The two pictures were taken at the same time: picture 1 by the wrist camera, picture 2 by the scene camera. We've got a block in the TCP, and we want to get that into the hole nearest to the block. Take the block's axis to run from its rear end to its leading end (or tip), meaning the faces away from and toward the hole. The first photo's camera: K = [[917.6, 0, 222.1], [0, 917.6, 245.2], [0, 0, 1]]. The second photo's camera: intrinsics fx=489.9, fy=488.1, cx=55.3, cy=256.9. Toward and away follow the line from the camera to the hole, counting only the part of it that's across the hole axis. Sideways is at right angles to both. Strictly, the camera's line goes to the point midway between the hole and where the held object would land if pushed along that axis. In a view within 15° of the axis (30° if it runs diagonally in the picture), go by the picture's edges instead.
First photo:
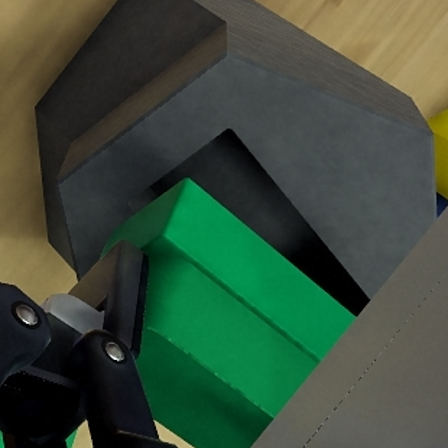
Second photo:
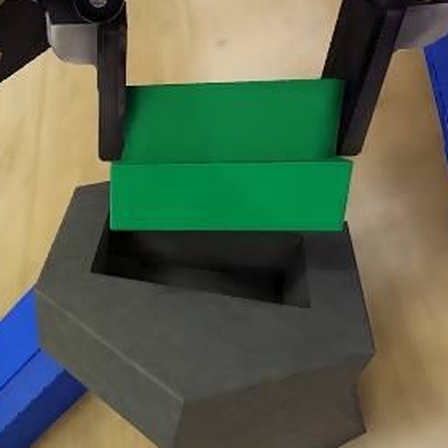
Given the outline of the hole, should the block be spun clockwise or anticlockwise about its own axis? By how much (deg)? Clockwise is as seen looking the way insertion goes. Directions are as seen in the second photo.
8 degrees clockwise

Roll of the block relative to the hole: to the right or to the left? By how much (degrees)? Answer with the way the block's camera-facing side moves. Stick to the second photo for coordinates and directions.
8 degrees right

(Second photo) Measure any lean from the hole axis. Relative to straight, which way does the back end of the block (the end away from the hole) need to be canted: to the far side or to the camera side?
Camera side

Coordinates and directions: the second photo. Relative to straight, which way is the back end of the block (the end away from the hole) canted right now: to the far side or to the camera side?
Far side

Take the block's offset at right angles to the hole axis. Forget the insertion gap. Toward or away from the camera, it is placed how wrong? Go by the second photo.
Too far away from the camera

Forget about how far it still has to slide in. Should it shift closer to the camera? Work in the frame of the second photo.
Yes

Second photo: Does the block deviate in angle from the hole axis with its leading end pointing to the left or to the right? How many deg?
8 degrees right

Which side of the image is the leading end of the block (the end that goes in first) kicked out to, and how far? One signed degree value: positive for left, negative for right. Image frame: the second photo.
-8°

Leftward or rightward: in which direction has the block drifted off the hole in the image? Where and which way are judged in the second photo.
Rightward

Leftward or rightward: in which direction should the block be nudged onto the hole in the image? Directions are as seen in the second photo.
Leftward
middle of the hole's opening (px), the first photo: (255, 257)
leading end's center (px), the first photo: (242, 281)
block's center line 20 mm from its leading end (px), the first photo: (222, 342)
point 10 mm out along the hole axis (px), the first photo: (256, 274)
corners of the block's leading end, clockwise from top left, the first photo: (111, 231), (187, 175), (373, 330), (288, 368)
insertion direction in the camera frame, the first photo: [0.00, -0.44, 0.90]
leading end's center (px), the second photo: (214, 216)
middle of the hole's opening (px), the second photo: (198, 253)
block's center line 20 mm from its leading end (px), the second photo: (218, 151)
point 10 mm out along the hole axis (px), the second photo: (203, 230)
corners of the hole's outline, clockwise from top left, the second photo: (109, 208), (302, 234), (311, 309), (89, 272)
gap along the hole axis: 13 mm
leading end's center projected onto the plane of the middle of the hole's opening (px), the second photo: (206, 248)
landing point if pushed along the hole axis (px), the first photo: (241, 256)

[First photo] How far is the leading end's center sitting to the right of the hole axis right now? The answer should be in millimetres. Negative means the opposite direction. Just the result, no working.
-4

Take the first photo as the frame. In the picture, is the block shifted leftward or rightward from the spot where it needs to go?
It's shifted leftward.
